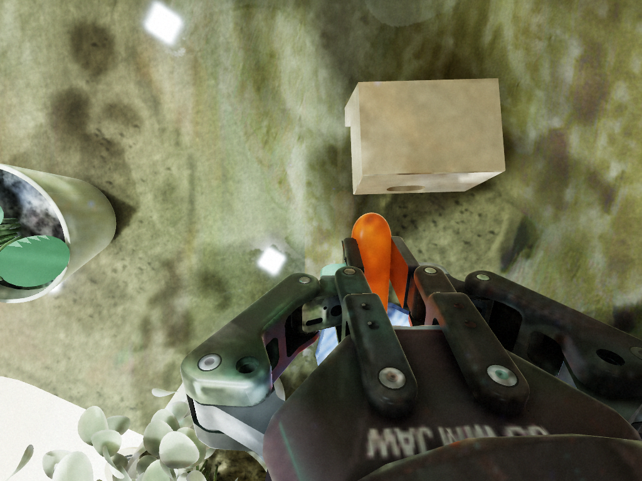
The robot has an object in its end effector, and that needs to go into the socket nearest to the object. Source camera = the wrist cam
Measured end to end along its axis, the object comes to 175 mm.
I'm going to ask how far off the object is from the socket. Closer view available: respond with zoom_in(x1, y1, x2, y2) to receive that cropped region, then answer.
zoom_in(270, 120, 450, 300)
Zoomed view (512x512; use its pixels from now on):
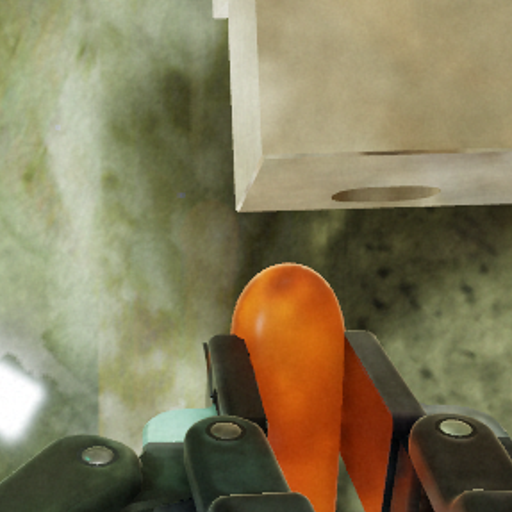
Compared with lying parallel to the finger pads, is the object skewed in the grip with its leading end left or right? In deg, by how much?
2° left
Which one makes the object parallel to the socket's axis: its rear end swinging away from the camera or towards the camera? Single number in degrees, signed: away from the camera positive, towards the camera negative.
-5
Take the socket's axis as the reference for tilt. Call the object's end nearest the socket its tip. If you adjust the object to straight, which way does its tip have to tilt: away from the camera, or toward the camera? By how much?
Away from the camera, 5 degrees
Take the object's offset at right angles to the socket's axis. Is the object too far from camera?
No
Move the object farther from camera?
Yes
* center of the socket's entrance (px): (385,194)
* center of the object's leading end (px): (286,263)
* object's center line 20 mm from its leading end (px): (290,368)
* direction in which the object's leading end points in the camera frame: [-0.04, -1.00, -0.01]
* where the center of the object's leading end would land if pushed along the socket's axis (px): (282,180)
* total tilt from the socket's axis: 5°
